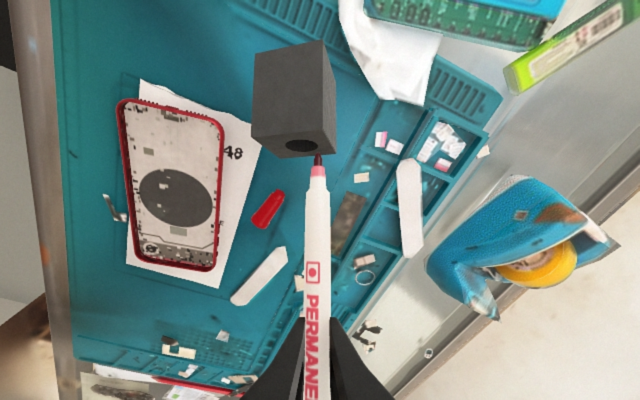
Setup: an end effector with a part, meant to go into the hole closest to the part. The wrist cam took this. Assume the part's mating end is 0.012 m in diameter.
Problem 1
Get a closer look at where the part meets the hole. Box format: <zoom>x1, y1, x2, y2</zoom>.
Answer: <zoom>270, 130, 370, 230</zoom>
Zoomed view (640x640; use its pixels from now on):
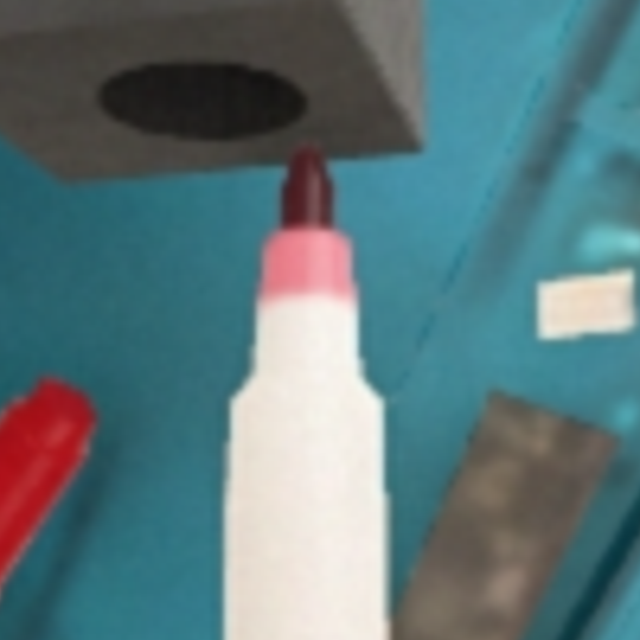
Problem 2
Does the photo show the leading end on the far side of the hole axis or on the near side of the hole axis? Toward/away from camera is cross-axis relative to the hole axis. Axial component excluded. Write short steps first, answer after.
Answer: Leading end at (308, 143), hole at (203, 103)
Gap along the axis ≈ 0.8 mm
Pushed straight in, it lands at (308, 134)
Its miss has a component of 28.9 px to the far side
Scale that way ≈ 4.69 px/mm
Offset = 28.9 / 4.69 = 6.2 mm
So: far side
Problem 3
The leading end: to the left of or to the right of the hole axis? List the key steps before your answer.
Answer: Leading end at (308, 143), hole at (203, 103)
Gap along the axis ≈ 0.8 mm
Pushed straight in, it lands at (308, 134)
Its miss has a component of 105.4 px right
Scale that way ≈ 12.76 px/mm
Offset = 105.4 / 12.76 = 8.3 mm
So: right
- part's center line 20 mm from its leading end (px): (306, 384)
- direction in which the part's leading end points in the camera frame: [0.00, -0.98, 0.22]
